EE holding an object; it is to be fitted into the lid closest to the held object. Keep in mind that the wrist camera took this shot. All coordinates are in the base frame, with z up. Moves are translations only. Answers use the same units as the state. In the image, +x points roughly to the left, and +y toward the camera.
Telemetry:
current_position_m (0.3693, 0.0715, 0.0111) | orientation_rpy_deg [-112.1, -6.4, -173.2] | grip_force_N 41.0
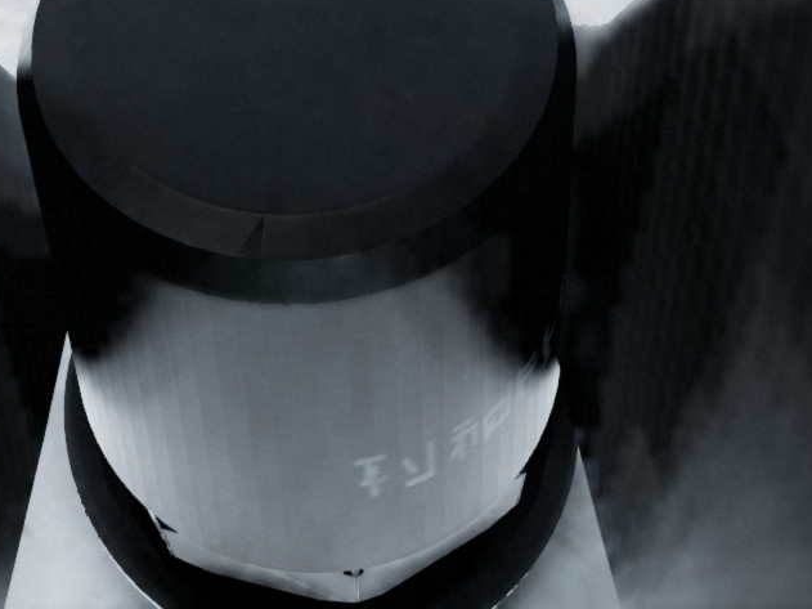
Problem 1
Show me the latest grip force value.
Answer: 41.0 N

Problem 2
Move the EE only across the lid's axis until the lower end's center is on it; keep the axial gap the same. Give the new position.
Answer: (0.3689, 0.0713, 0.0111)
